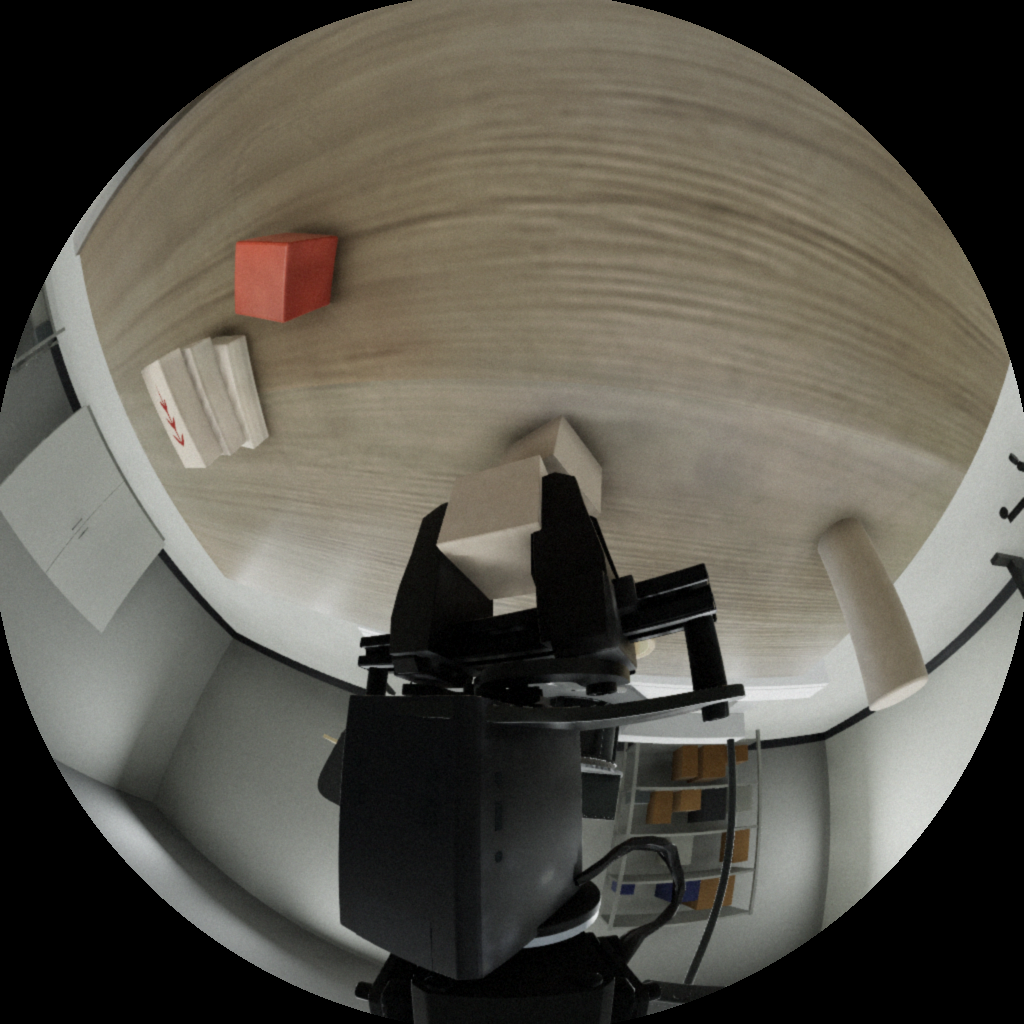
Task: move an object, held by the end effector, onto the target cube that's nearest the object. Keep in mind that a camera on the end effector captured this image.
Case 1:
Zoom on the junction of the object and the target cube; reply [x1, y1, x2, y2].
[380, 390, 650, 660]
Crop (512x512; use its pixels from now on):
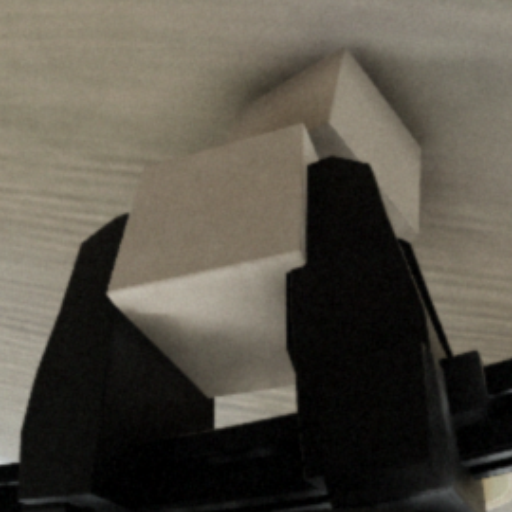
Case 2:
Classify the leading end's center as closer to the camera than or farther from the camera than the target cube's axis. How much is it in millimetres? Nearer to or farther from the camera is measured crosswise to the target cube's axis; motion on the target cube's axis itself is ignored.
2.1 mm closer
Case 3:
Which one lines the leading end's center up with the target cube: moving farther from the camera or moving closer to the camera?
Farther
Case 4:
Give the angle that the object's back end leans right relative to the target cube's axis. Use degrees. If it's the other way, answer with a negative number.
8
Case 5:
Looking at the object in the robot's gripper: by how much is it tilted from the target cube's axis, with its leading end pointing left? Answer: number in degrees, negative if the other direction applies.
8
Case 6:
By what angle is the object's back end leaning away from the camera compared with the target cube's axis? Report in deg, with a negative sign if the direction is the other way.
1
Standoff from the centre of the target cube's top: 4.9 mm
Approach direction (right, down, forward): [0.21, -0.66, 0.73]
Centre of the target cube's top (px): (310, 213)
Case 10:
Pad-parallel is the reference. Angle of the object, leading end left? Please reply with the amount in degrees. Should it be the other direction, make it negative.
0
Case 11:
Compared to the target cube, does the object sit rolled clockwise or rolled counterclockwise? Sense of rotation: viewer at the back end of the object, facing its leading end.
Clockwise
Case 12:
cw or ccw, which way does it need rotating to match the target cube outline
ccw
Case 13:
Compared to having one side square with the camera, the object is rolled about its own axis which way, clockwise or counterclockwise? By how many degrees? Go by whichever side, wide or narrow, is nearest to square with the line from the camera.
26 deg counterclockwise
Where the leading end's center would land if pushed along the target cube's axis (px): (257, 189)
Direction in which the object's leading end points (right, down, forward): [0.07, -0.69, 0.72]
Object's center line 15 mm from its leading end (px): (245, 270)
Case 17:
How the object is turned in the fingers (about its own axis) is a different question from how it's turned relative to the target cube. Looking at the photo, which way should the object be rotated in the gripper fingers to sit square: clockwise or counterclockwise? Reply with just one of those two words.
counterclockwise
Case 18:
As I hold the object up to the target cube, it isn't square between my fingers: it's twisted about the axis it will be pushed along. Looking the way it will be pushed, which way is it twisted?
Clockwise
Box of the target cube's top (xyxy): [202, 120, 419, 288]
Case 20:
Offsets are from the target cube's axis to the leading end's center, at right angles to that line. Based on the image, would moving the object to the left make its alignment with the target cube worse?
Yes
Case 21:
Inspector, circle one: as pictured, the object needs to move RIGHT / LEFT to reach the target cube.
Right
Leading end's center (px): (251, 206)
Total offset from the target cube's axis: 10.6 mm
